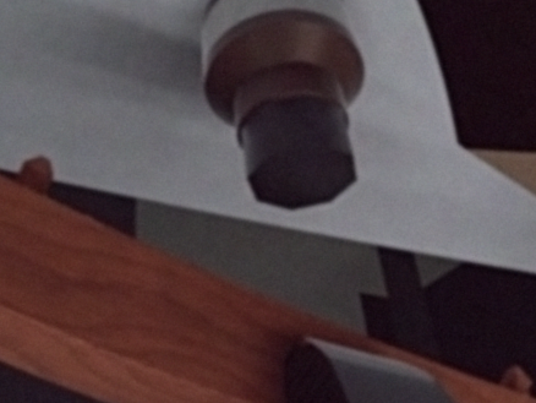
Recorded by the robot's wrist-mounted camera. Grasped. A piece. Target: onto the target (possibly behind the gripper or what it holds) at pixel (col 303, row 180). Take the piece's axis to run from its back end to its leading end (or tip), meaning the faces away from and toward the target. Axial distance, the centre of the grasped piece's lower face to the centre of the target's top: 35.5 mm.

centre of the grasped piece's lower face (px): [322, 290]
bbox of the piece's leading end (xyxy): [35, 152, 521, 372]
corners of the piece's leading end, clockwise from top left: [40, 152], [521, 366], [509, 372], [35, 165]
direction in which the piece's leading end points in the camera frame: [0.04, -0.69, 0.73]
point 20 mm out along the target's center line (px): [313, 242]
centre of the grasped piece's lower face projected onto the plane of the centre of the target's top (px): [301, 172]

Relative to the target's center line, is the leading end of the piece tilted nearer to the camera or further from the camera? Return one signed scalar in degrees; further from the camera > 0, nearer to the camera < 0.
+14.0

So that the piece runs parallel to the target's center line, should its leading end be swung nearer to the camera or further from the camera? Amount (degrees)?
14.0 degrees nearer

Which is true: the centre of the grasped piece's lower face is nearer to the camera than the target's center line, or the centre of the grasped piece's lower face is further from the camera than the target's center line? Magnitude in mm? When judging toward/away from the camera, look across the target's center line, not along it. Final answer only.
4 mm nearer

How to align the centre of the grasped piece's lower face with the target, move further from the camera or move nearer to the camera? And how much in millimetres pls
4 mm further
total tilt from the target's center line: 16.6 degrees
